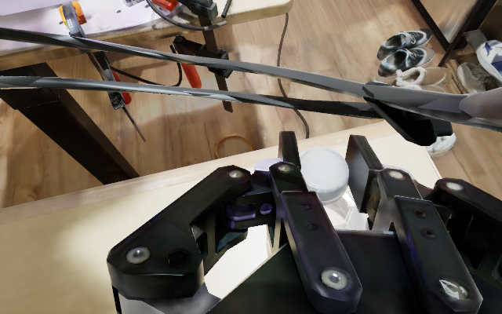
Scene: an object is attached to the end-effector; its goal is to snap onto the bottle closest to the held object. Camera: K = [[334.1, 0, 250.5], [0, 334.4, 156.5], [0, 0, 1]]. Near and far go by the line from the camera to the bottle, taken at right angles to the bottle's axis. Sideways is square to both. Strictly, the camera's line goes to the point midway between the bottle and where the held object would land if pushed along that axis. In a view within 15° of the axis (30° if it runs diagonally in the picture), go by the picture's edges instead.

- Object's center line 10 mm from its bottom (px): (321, 169)
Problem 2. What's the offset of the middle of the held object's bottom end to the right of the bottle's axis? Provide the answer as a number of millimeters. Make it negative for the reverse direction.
-9.1
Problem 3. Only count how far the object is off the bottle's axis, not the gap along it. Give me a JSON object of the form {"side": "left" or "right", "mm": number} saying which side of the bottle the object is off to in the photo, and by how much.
{"side": "left", "mm": 9.1}
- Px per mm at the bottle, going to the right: 2.1
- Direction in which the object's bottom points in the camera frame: [-0.01, 0.56, 0.83]
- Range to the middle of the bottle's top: 17.3 cm
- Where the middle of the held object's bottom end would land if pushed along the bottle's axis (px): (316, 182)
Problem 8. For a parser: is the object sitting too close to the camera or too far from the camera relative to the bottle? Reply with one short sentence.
It is too far from the camera.
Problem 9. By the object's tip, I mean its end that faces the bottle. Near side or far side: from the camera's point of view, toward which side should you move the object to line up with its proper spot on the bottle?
Near side
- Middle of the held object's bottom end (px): (317, 179)
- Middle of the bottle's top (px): (328, 205)
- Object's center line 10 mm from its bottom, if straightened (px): (320, 171)
